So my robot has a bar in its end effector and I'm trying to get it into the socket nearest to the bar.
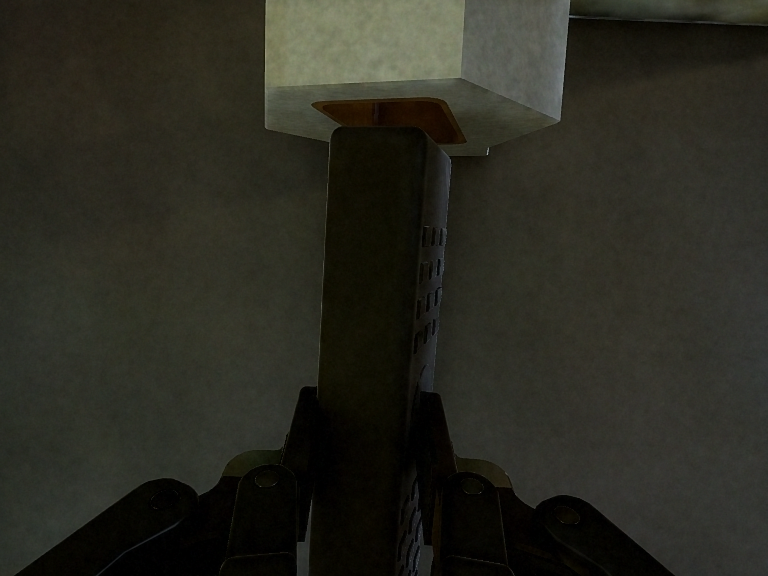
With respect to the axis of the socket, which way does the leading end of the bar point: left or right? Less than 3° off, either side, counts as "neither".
neither
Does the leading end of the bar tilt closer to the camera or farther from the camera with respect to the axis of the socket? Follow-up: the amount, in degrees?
1° closer
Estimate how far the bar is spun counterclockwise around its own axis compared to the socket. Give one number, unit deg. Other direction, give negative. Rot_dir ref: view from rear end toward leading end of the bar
1
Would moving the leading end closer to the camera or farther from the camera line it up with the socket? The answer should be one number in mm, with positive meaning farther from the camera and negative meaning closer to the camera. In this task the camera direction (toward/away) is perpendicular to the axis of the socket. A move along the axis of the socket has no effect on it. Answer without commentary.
0
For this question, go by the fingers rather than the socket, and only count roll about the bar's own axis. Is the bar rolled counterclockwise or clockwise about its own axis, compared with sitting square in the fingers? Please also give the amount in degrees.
19° counterclockwise
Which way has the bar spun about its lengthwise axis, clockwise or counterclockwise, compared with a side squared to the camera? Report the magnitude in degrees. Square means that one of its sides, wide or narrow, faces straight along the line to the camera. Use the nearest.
16° counterclockwise
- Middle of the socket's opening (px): (399, 126)
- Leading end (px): (398, 140)
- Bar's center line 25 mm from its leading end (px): (392, 225)
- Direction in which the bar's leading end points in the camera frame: [0.07, -0.99, -0.13]
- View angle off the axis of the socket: 78°
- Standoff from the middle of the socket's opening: 4 mm
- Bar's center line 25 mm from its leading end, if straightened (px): (394, 225)
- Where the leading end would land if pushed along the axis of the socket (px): (398, 126)
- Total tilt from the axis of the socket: 2°
